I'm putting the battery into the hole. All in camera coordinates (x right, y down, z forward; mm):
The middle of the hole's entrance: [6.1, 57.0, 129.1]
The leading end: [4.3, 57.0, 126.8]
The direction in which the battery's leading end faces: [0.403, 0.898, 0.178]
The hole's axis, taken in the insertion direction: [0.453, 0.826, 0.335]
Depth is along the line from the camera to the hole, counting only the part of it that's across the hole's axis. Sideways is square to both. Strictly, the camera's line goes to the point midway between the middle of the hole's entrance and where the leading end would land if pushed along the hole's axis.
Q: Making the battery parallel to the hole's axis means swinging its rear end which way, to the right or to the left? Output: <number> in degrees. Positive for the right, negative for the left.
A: -6.5
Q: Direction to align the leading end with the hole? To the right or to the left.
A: right
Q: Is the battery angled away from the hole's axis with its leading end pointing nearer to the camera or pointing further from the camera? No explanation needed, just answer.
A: nearer
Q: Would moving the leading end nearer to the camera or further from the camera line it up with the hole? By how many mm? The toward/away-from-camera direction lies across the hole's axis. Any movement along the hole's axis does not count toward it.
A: 1.4 mm further
